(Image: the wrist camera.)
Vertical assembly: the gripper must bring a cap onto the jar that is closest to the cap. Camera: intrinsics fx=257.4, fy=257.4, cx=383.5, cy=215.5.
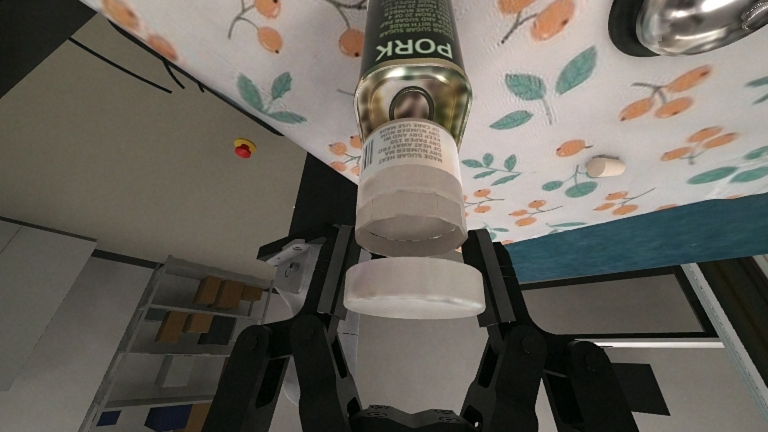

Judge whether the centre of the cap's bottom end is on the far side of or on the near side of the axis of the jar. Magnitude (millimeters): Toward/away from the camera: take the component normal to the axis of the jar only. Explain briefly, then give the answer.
Leading end at [412, 278], jar at [409, 240]
Gap along the axis ≈ 15.7 mm
Pushed straight on, it lands at [411, 243]
Its miss has a component of 3.0 px to the far side
Scale that way ≈ 0.89 px/mm
Offset = 3.0 / 0.89 = 3.4 mm
Answer: Far side, 3.4 mm
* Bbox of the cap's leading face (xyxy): [346, 256, 482, 292]
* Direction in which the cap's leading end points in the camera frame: [0.04, -0.88, 0.47]
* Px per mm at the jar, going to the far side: 0.9
